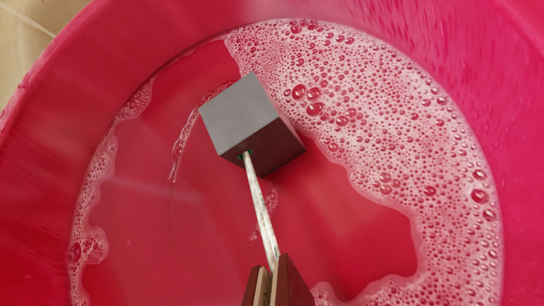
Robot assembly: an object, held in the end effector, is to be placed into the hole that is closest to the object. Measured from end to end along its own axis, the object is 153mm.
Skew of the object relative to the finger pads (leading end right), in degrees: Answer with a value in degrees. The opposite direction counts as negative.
+0.1

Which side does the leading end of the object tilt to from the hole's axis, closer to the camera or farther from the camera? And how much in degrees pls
8.8° farther

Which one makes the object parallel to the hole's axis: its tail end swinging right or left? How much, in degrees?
8.5° right

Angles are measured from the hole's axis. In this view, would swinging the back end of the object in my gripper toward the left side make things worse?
Yes

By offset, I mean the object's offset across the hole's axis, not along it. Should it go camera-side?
No.

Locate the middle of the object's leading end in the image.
(245, 152)

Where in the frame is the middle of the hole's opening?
(245, 154)

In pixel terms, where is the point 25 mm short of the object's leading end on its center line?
(256, 194)

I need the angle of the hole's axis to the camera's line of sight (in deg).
63.1

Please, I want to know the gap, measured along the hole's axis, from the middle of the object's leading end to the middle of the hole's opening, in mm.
2

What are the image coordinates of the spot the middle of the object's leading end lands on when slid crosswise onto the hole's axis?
(246, 157)

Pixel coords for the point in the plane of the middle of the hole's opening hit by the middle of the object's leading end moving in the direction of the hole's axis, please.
(243, 149)
